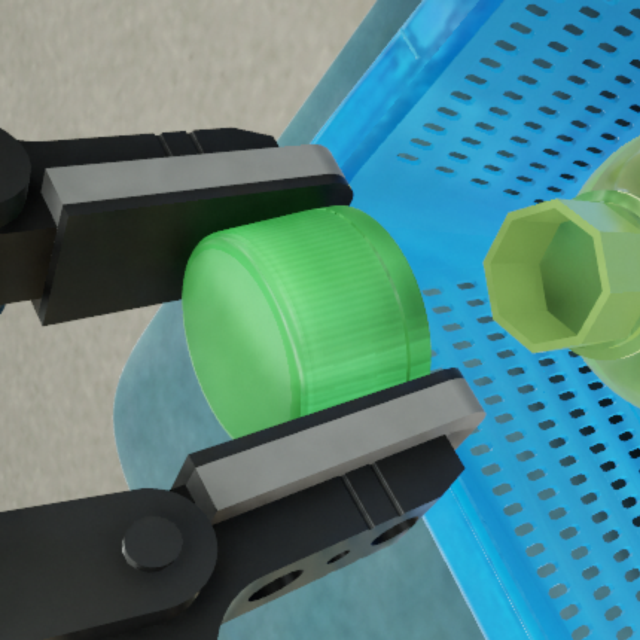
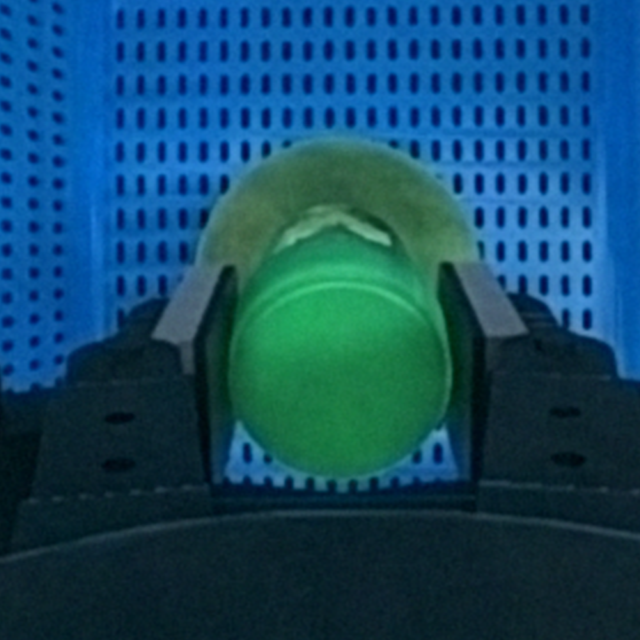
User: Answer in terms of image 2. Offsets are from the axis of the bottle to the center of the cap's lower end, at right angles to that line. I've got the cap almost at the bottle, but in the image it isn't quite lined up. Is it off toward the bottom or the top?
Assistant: bottom
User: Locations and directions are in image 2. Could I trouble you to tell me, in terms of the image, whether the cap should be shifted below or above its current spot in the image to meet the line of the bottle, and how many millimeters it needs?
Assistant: Above, 7.2 mm
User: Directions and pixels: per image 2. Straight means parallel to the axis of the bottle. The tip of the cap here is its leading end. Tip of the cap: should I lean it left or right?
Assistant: Right.
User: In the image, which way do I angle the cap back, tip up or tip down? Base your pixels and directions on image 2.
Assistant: Tip down
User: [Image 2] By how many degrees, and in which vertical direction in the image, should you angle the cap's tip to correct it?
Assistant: 16° down
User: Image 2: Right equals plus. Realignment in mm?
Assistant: -1.0 mm
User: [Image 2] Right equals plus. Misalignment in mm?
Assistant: 1.0 mm
